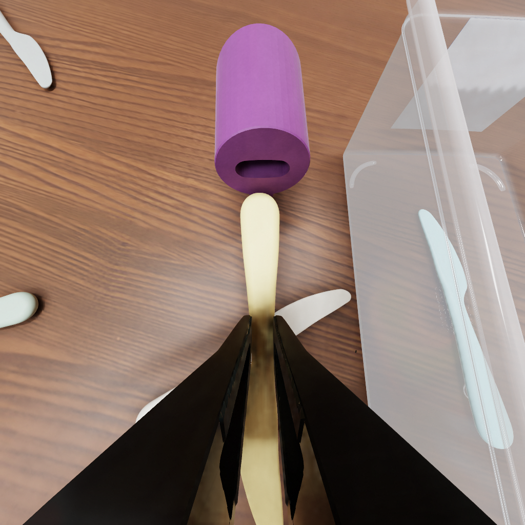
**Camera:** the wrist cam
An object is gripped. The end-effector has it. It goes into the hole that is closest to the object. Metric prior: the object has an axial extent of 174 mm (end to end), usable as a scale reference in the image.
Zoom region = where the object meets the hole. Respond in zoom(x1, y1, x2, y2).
zoom(130, 140, 370, 380)
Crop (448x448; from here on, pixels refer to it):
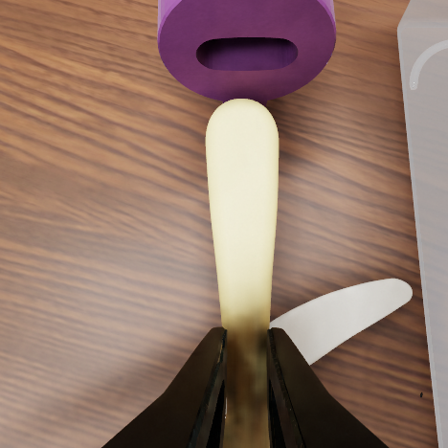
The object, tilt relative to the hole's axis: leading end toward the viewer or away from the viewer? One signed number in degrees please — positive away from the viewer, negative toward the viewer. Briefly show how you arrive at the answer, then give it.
If it were straight, the object would be seen about 58° from end-on
It's seen about 63° from end-on
Its back end leans 63 - 58 = 5° away from the viewer, so its leading end points toward the viewer
Answer: -5
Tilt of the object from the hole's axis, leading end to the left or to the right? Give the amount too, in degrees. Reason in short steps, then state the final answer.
Leading end at (241, 100)
50 mm back along its center line: (245, 261)
If it were straight, that would be at (247, 260)
The difference has a component of 1.8 px to the left
At about 3.48 px/mm, that's 1.8 / 3.48 = 0.5 mm
Its back end leans asin(0.5 / 50) = 1° that way, so its leading end points to the right
Answer: right, 1°
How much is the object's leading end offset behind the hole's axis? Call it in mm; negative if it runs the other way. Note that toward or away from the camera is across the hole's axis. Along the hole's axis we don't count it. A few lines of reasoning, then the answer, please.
Leading end at (241, 100), hole at (247, 55)
Gap along the axis ≈ 2.2 mm
Pushed straight in, it lands at (240, 93)
Its miss has a component of 38.0 px away from the viewer
Scale that way ≈ 2.2 px/mm
Offset = 38.0 / 2.2 = 17.3 mm
Answer: +17.3
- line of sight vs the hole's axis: 52°
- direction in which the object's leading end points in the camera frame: [-0.03, -0.99, 0.12]
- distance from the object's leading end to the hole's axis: 17.4 mm
